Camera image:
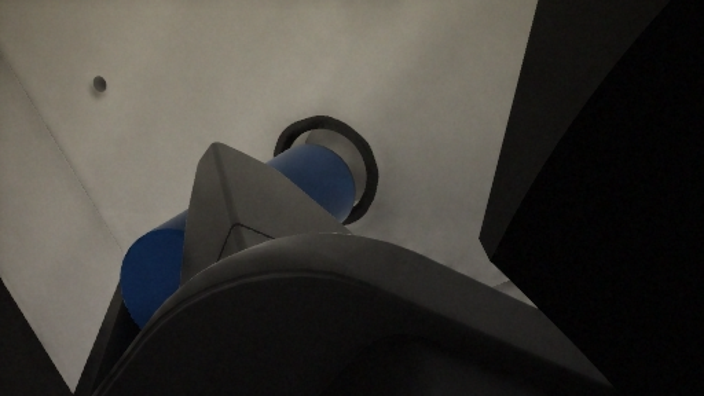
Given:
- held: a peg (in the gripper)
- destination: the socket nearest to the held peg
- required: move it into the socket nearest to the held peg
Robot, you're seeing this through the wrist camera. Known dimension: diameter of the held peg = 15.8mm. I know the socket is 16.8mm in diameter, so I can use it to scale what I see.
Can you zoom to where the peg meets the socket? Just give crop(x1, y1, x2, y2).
crop(210, 60, 460, 310)
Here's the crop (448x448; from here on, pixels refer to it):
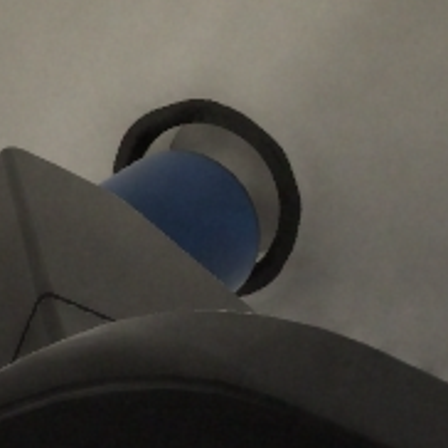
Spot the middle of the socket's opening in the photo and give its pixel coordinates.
x=205, y=201
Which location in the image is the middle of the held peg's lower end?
x=183, y=228
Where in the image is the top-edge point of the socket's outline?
x=204, y=122
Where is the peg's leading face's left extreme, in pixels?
x=107, y=220
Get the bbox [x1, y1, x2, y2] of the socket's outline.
[134, 123, 279, 275]
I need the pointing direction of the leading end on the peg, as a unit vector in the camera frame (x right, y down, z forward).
[0.29, -0.27, 0.92]
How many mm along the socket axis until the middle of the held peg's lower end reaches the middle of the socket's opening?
13.0 mm
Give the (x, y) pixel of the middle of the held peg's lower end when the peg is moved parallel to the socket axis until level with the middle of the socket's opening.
x=235, y=191
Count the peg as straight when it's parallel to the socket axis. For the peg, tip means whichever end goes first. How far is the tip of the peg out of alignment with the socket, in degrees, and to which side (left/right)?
6 degrees, left
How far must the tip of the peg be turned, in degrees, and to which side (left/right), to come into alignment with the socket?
6 degrees, right
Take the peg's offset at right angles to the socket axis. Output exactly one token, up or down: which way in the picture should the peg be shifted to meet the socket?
down
